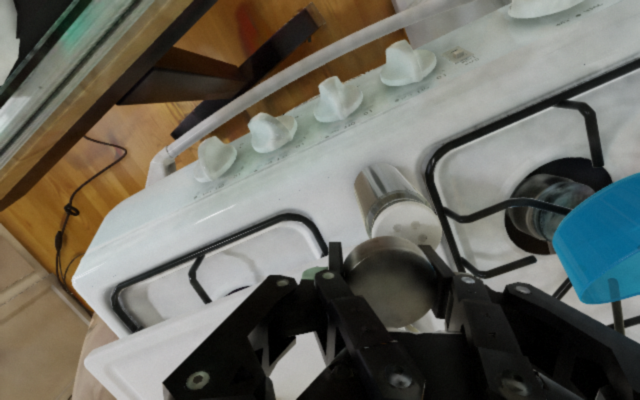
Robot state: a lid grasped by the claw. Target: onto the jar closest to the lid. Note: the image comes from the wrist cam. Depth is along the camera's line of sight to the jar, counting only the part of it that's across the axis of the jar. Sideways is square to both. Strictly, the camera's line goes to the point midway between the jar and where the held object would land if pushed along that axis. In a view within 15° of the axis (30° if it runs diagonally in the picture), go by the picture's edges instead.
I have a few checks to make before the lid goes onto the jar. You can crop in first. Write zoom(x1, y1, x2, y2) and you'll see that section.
zoom(250, 110, 500, 360)
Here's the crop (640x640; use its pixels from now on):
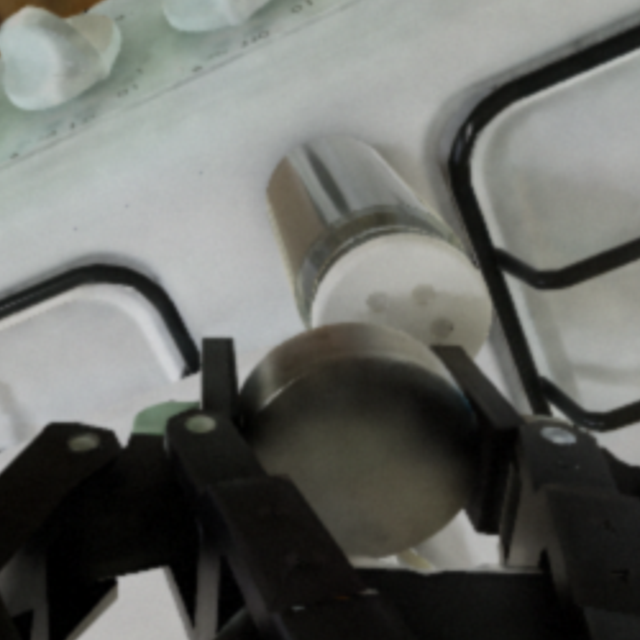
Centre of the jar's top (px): (403, 324)
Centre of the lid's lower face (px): (344, 421)
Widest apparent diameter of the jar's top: 180 px
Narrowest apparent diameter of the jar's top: 153 px
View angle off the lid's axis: 35°
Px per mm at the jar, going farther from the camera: 3.9
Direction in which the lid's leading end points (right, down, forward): [0.01, -0.33, 0.95]
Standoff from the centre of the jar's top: 25.1 mm
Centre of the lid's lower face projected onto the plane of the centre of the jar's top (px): (322, 356)
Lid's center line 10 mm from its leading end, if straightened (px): (355, 453)
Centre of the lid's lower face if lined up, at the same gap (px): (439, 386)
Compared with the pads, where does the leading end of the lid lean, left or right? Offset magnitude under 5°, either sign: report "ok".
ok
